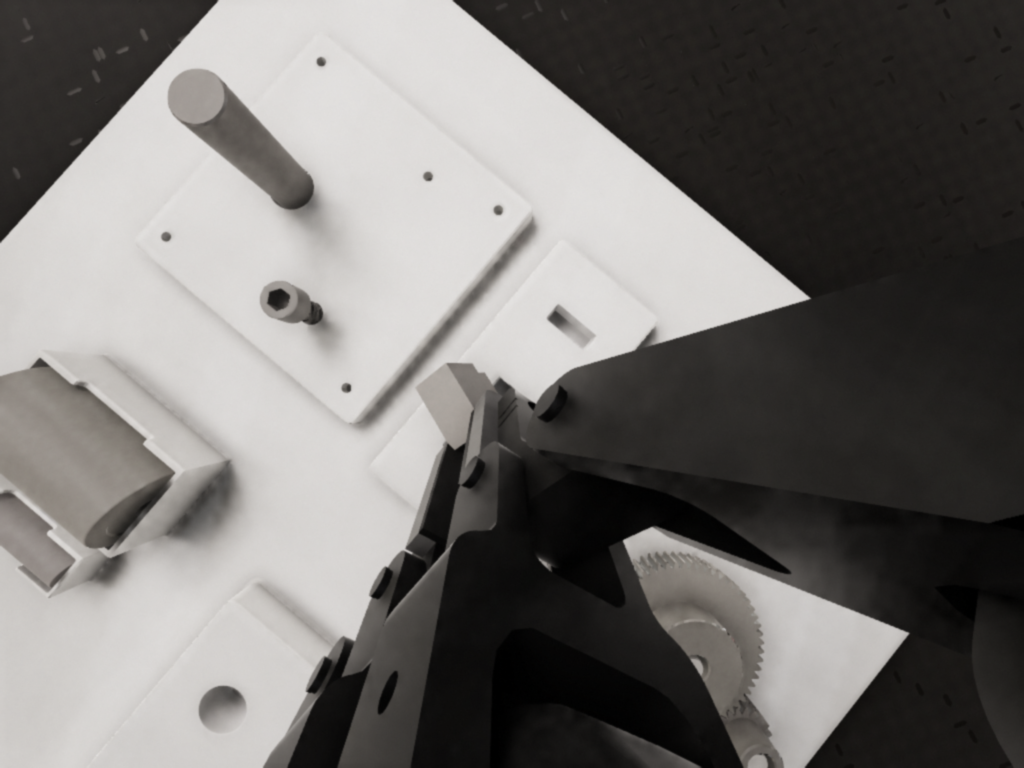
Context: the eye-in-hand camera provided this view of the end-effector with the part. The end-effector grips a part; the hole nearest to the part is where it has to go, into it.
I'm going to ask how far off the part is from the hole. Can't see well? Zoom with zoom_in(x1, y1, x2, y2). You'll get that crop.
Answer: zoom_in(400, 310, 560, 470)
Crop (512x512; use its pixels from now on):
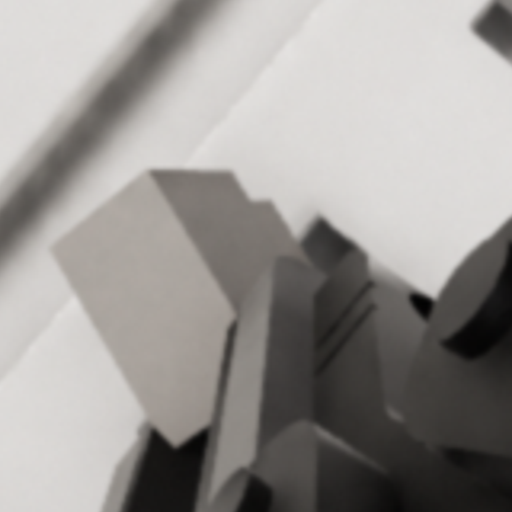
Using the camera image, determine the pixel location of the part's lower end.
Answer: [282, 284]
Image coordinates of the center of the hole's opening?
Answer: [351, 293]
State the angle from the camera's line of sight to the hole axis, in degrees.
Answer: 1.6°
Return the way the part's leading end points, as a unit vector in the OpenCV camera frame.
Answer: [0.35, -0.05, 0.94]
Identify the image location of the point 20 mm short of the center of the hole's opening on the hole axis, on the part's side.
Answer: [352, 299]
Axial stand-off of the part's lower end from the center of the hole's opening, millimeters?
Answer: Hard to tell from nearly end-on: roughly 8 to 23 mm. A look from the side would settle it.
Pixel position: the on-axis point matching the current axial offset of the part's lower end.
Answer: [351, 297]
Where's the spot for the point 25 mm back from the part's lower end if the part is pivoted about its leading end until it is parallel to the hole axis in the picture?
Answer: [266, 290]
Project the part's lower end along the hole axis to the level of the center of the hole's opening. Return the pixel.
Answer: [289, 282]
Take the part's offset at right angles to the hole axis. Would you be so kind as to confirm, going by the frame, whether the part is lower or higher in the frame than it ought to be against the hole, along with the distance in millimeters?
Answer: Higher, 1.4 mm
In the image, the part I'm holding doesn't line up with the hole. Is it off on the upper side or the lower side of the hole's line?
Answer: upper
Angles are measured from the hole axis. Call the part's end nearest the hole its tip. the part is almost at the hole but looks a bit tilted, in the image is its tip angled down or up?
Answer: its tip is angled up.
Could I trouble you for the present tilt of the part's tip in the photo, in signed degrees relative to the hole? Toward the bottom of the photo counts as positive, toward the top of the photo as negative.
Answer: -4.0°
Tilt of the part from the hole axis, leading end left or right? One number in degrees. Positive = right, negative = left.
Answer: 21.1
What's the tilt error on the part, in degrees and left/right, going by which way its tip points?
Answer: 21.1° right
